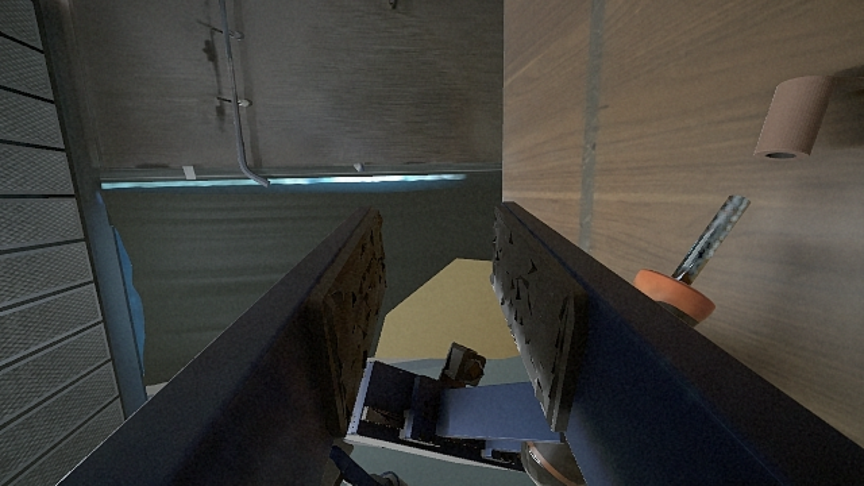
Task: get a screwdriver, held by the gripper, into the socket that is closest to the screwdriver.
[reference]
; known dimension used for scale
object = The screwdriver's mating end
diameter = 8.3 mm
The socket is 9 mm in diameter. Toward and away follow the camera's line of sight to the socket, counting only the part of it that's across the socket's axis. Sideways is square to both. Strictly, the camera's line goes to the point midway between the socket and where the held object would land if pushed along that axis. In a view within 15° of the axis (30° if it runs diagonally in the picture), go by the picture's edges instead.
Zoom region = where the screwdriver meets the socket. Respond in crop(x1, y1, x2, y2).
crop(660, 80, 830, 250)
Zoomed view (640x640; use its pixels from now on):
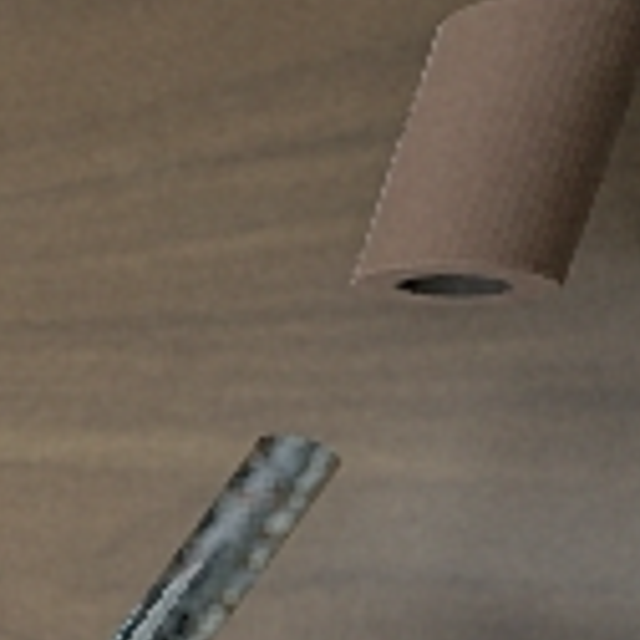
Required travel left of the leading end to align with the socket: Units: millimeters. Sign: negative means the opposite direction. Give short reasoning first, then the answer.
Leading end at (299,451), socket at (451,286)
Gap along the axis ≈ 21.4 mm
Pushed straight in, it lands at (358,280)
Its miss has a component of 94.2 px left
Scale that way ≈ 11.85 px/mm
Offset = 94.2 / 11.85 = 7.9 mm
So: -7.9
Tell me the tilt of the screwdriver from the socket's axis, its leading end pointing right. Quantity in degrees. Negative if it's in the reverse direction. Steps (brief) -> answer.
Leading end at (299,451)
20 mm back along its center line: (202,585)
If it were straight, that would be at (246,605)
The difference has a component of 47.5 px left
At about 10.6 px/mm, that's 47.5 / 10.6 = 4.5 mm
Its back end leans asin(4.5 / 20) = 13° that way, so its leading end points right
So: +13
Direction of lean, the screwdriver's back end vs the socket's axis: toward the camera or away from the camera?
toward
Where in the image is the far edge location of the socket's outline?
(447,296)
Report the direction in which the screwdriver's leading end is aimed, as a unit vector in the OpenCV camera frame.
[0.53, -0.84, -0.09]
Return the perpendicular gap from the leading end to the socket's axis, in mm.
8.1 mm
